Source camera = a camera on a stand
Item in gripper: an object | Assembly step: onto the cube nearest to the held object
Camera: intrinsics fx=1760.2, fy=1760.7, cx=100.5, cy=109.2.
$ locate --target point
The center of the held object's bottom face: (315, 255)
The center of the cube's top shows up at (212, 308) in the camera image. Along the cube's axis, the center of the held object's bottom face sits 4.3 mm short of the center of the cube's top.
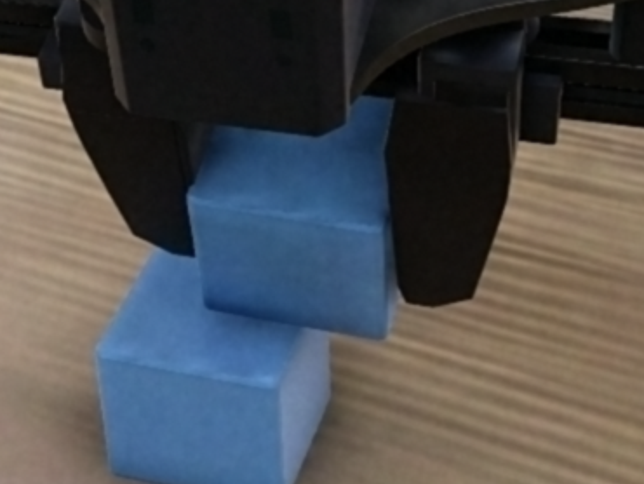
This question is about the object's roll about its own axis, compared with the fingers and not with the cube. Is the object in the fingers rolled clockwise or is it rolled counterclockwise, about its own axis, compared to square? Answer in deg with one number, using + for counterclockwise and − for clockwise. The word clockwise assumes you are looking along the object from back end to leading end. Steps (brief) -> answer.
Across its leading end, its midline runs from (226, 239) to (407, 271)
Square in the fingers, that would run from (225, 243) to (408, 268)
So it's rolled about 3° clockwise
Final answer: -3

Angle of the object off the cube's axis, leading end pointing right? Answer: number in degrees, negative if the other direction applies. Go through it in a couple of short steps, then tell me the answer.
Leading end at (315, 255)
20 mm back along its center line: (307, 172)
If it were straight, that would be at (314, 149)
The difference has a component of 8.3 px left
At about 6.63 px/mm, that's 8.3 / 6.63 = 1.3 mm
Its back end leans asin(1.3 / 20) = 4° that way, so its leading end points right
Final answer: 4

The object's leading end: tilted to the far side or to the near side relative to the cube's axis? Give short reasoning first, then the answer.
If it were straight, the object would be seen about 54° from end-on
It's seen about 39° from end-on
Its back end leans 54 - 39 = 15° to the near side, so its leading end points to the far side
Final answer: far side

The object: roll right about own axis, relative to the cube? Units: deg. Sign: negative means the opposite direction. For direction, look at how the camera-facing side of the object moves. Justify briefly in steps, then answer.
Across its leading end, its midline runs from (226, 239) to (407, 271)
Matched to the cube, that would run from (226, 239) to (407, 271)
So it's rolled about 0°
Final answer: 0

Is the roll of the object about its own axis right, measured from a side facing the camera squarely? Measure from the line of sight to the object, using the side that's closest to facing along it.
no

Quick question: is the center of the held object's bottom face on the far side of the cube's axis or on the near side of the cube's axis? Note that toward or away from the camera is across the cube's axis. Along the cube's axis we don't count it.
far side

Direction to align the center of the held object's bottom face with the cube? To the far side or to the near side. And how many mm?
near side, 7.7 mm
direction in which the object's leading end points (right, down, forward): [0.15, 0.68, 0.71]
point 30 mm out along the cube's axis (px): (205, 147)
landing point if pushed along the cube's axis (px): (315, 277)
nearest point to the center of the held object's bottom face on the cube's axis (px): (211, 286)
